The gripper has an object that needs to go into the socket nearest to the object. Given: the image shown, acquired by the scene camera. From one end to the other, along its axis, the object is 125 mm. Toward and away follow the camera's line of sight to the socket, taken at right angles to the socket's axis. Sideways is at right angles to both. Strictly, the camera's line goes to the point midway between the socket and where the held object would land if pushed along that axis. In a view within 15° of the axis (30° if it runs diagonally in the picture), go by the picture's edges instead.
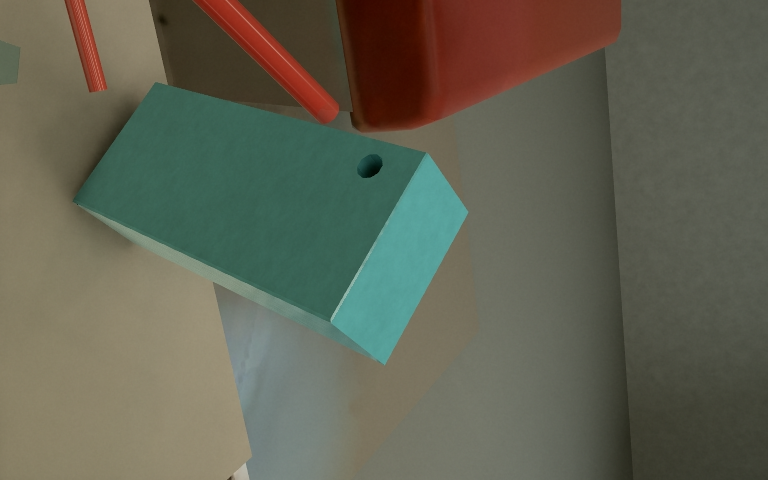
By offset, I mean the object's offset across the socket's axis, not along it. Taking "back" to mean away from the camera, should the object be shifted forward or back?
back

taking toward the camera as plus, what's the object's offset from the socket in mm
+7 mm

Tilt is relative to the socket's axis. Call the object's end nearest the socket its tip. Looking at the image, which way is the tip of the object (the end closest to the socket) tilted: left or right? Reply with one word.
right

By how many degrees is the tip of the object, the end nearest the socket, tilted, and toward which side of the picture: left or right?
4.8° to the right

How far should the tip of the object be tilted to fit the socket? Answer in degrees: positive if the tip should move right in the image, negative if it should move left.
-4.8°
